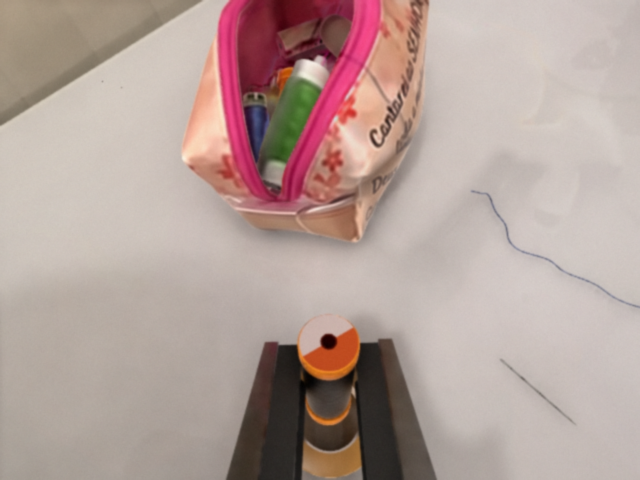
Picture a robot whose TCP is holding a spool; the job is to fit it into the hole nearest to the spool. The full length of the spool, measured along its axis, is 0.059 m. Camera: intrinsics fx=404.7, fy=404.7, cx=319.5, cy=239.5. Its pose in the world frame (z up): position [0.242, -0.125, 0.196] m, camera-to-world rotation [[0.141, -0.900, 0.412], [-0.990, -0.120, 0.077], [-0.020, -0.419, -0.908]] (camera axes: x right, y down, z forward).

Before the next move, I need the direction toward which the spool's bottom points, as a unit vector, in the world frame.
[-0.21, -0.02, -0.98]
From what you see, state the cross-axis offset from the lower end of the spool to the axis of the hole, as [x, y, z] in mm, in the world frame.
[-4.0, -0.7, 0.0]
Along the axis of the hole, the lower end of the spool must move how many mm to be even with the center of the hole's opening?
Unclear when looking along the axis: roughly 0 to 12 mm. A side view would help.
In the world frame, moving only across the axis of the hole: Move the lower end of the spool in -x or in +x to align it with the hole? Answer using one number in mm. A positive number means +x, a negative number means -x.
-4.0
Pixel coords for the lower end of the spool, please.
(328, 401)
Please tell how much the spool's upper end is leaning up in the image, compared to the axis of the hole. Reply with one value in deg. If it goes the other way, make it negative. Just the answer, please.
12
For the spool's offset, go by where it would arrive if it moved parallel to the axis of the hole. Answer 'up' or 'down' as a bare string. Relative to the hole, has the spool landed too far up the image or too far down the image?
up
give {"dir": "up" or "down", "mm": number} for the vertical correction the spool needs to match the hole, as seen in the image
{"dir": "down", "mm": 4.0}
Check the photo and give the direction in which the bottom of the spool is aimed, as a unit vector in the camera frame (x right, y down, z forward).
[0.01, 0.60, 0.80]
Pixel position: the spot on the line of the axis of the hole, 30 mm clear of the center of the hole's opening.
(328, 410)
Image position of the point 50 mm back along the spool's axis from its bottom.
(328, 353)
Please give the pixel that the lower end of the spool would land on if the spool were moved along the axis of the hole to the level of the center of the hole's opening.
(328, 401)
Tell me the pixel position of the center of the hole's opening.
(328, 412)
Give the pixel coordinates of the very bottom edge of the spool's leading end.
(328, 425)
